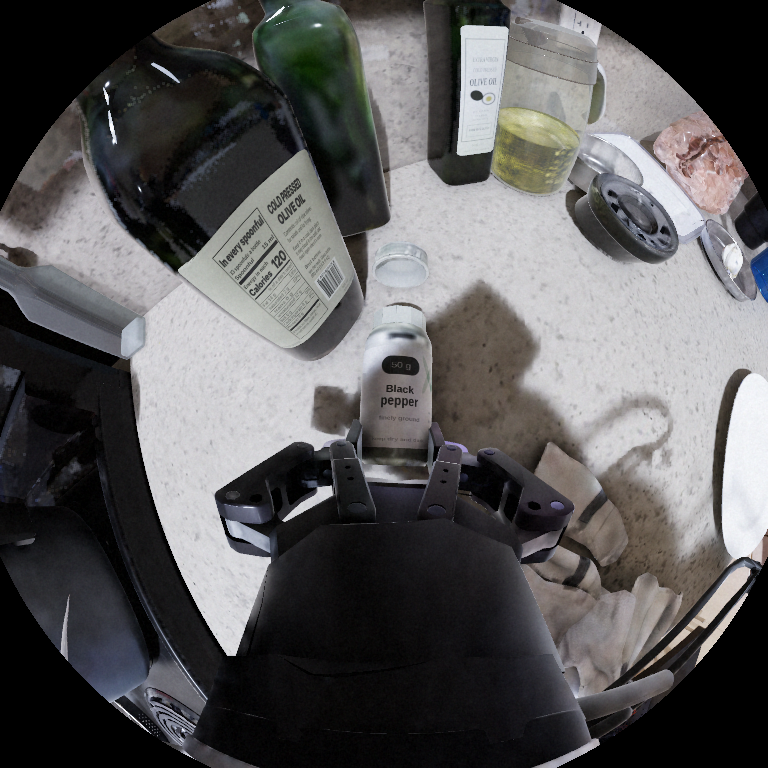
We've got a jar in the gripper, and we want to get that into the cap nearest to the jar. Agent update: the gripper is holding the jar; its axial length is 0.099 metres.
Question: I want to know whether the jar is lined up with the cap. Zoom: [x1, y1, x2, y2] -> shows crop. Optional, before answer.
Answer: [230, 220, 540, 530]
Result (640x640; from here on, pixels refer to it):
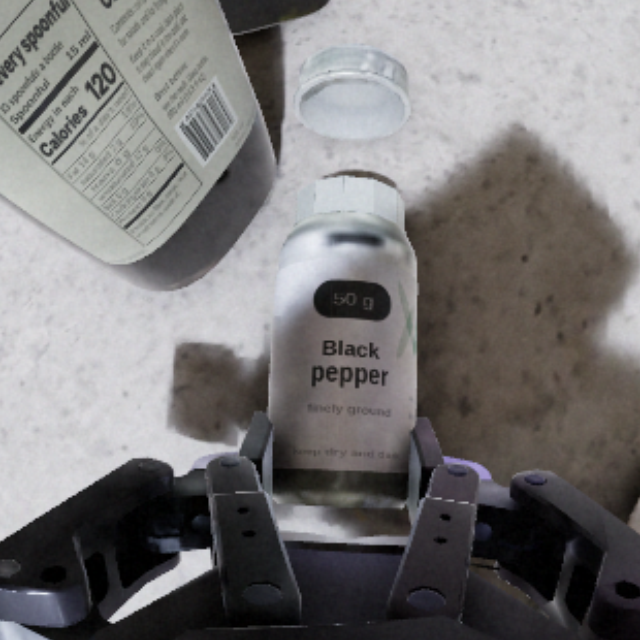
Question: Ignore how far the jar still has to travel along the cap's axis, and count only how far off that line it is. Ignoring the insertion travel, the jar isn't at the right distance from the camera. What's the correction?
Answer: Bring it closer to the camera.
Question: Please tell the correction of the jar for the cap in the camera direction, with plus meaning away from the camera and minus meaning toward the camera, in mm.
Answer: -4.5 mm
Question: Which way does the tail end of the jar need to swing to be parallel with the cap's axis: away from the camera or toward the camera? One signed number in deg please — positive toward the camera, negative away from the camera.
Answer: -1
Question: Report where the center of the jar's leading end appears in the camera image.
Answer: [349, 203]
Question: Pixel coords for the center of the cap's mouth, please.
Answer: [352, 109]
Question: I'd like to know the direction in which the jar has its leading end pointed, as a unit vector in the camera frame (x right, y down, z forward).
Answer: [0.05, -0.96, 0.26]
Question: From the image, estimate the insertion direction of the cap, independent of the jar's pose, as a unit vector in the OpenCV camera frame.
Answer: [0.05, -0.97, 0.25]
